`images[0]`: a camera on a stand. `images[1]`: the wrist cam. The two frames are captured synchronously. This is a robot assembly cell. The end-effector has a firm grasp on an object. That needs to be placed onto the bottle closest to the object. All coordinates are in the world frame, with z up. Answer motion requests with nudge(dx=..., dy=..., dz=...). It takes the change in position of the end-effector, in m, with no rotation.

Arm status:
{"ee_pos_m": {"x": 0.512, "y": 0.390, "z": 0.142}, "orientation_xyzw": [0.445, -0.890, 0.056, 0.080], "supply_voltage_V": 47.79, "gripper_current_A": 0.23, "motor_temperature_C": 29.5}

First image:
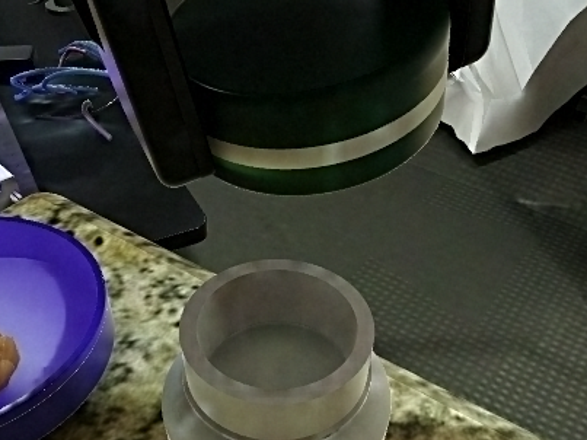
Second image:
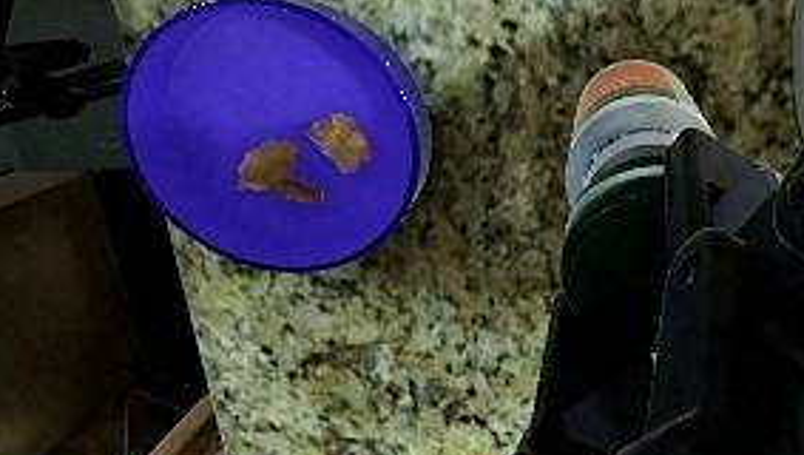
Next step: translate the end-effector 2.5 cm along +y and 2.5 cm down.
nudge(dx=0.000, dy=0.025, dz=-0.025)
